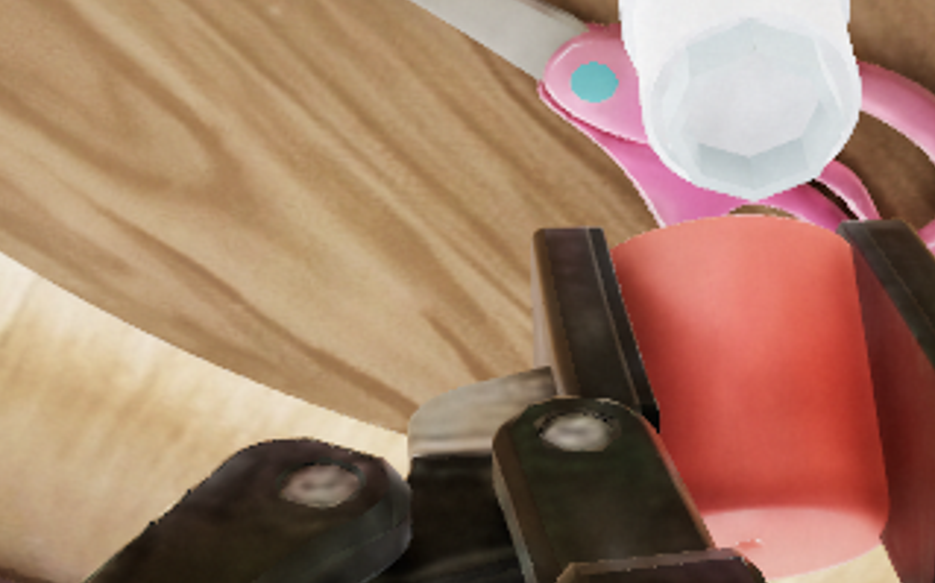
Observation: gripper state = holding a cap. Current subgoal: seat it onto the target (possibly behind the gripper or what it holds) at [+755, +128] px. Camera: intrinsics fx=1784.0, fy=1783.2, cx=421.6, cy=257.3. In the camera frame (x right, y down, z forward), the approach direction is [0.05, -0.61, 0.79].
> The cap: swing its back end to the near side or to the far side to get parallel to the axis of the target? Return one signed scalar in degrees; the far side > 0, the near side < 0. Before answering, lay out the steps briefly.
If it were straight, the cap would be seen about 38° from end-on
It's seen about 65° from end-on
Its back end leans 65 - 38 = 27° to the far side, so its leading end points to the near side
Final answer: -27
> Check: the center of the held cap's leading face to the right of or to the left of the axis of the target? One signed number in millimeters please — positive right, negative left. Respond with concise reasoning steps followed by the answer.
Leading end at [716, 278], target at [755, 128]
Gap along the axis ≈ 25.1 mm
Pushed straight on, it lands at [697, 133]
Its miss has a component of 57.6 px left
Scale that way ≈ 9.55 px/mm
Offset = 57.6 / 9.55 = 6.0 mm
Final answer: -6.0
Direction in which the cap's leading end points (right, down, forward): [-0.04, -0.89, 0.45]
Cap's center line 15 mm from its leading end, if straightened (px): [730, 382]
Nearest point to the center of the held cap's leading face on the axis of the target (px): [781, 274]
